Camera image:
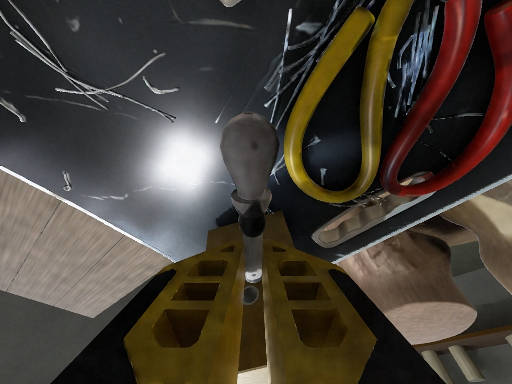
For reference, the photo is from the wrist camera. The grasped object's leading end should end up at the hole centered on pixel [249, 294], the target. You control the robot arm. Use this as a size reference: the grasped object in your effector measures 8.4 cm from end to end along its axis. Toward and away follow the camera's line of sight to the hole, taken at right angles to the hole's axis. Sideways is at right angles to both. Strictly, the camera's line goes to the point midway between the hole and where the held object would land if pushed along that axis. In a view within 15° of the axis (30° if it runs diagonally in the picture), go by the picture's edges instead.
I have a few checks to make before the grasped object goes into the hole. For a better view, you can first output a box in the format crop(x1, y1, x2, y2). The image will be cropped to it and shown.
crop(210, 240, 310, 340)
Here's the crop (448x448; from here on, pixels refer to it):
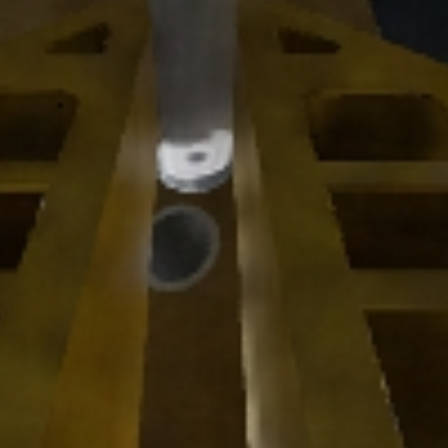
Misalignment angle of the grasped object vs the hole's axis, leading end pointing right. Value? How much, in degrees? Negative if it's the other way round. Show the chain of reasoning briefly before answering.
Leading end at x=197, y=176
30 mm back along its center line: x=194, y=12
If it were straight, that would be at x=117, y=16
The difference has a component of 68.3 px right
At about 10.44 px/mm, that's 68.3 / 10.44 = 6.5 mm
Its tail end leans asin(6.5 / 30) = 13° that way, so its leading end points left
Answer: -13
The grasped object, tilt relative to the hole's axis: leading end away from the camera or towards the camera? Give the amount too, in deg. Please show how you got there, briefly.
Leading end at x=197, y=176
30 mm back along its center line: x=194, y=12
If it were straight, that would be at x=117, y=16
The difference has a component of 29.3 px towards the camera
At about 7.76 px/mm, that's 29.3 / 7.76 = 3.8 mm
Its tail end leans asin(3.8 / 30) = 7° that way, so its leading end points away from the camera
Answer: Away, 7°
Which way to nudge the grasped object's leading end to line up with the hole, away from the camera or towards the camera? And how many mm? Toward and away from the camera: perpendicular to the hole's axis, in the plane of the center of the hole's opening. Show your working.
Leading end at x=197, y=176, hole at x=175, y=246
Gap along the axis ≈ 18.3 mm
Pushed straight in, it lands at x=233, y=250
Its miss has a component of 36.8 px towards the camera
Scale that way ≈ 7.32 px/mm
Offset = 36.8 / 7.32 = 5.0 mm
Answer: Away, 5.0 mm
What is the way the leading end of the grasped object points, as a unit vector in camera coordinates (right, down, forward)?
[0.00, 0.80, 0.60]
